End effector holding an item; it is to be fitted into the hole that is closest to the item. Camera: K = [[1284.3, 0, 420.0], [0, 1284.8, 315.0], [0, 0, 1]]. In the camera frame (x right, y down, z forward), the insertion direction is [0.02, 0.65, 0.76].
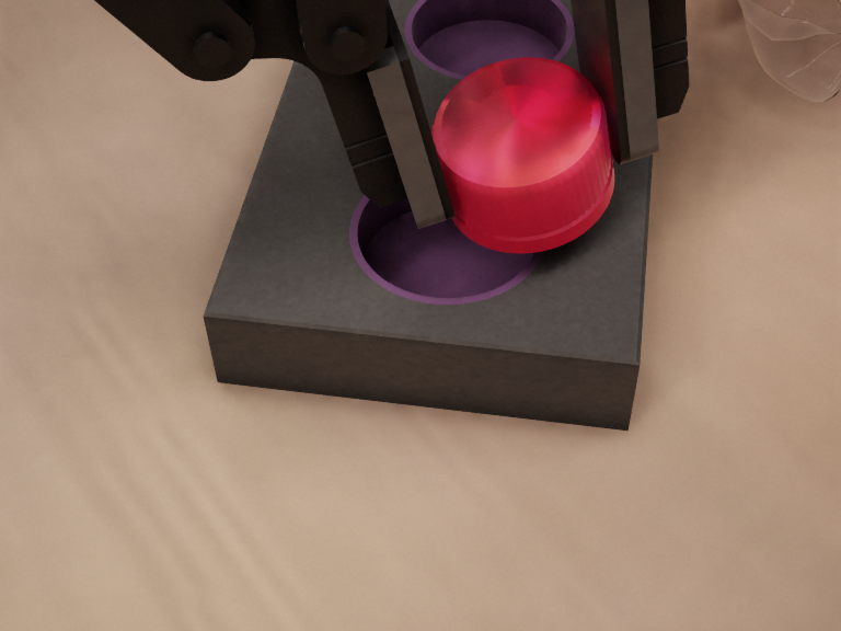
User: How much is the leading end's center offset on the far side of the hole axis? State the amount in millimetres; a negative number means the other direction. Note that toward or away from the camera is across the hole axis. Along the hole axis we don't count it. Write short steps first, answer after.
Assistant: Leading end at [529, 184], hole at [448, 229]
Gap along the axis ≈ 8.7 mm
Pushed straight in, it lands at [527, 219]
Its miss has a component of 12.1 px further from the camera
Scale that way ≈ 3.92 px/mm
Offset = 12.1 / 3.92 = 3.1 mm
Answer: +3.1

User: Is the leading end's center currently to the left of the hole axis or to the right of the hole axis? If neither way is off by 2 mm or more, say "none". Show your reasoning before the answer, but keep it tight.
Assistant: Leading end at [529, 184], hole at [448, 229]
Gap along the axis ≈ 8.7 mm
Pushed straight in, it lands at [527, 219]
Its miss has a component of 78.6 px to the right
Scale that way ≈ 5.53 px/mm
Offset = 78.6 / 5.53 = 14.2 mm
Answer: right

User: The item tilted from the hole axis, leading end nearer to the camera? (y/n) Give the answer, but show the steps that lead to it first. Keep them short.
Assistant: If it were straight, the item would be seen about 47° from end-on
It's seen about 40° from end-on
Its upper end leans 47 - 40 = 7° nearer to the camera, so its leading end points further from the camera
Answer: no

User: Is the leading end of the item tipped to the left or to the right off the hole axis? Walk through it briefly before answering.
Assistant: Leading end at [529, 184]
10 mm back along its center line: [522, 147]
If it were straight, that would be at [532, 141]
The difference has a component of 10.0 px to the left
At about 5.88 px/mm, that's 10.0 / 5.88 = 1.7 mm
Its upper end leans asin(1.7 / 10) = 10° that way, so its leading end points to the right
Answer: right
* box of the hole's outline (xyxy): [357, 166, 538, 297]
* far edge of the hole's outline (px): [452, 166]
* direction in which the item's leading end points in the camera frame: [0.19, 0.55, 0.82]
